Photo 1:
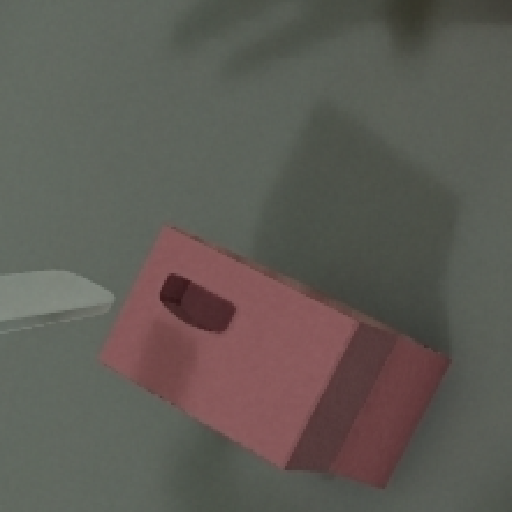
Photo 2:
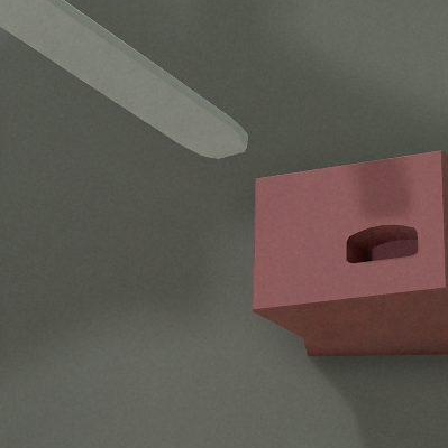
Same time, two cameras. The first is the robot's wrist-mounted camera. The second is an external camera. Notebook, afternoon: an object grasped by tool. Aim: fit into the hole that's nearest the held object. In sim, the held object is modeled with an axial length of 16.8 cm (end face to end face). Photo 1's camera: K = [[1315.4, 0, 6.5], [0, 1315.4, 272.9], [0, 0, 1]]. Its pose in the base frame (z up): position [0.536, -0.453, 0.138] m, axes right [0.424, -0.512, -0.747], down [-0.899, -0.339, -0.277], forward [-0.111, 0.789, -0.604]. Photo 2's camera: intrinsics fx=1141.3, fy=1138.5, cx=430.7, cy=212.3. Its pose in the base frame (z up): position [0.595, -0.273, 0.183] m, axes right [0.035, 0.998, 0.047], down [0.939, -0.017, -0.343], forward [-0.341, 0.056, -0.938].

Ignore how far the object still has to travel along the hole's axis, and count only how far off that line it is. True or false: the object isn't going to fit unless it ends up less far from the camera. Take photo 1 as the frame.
False

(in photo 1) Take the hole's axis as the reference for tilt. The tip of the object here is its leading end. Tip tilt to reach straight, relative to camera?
10° toward the camera.

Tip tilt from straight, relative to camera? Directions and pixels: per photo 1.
10° away from the camera.

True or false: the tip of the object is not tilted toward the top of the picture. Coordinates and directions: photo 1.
False
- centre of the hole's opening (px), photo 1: [195, 305]
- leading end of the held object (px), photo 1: [90, 289]
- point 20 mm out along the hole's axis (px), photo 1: [151, 292]
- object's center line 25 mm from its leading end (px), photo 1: [29, 298]
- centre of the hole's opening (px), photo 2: [381, 242]
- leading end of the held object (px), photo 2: [232, 149]
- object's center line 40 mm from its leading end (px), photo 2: [57, 32]
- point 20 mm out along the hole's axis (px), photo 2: [346, 213]
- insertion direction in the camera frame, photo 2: [0.31, 0.31, 0.90]
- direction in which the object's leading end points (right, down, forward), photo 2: [0.49, 0.38, 0.78]
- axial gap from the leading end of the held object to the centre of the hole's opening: 54.8 mm
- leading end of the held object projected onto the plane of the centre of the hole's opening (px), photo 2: [351, 242]
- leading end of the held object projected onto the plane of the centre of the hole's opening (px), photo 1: [222, 325]

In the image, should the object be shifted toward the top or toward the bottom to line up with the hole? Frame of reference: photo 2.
Toward the bottom

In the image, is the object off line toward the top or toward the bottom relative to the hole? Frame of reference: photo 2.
Toward the top
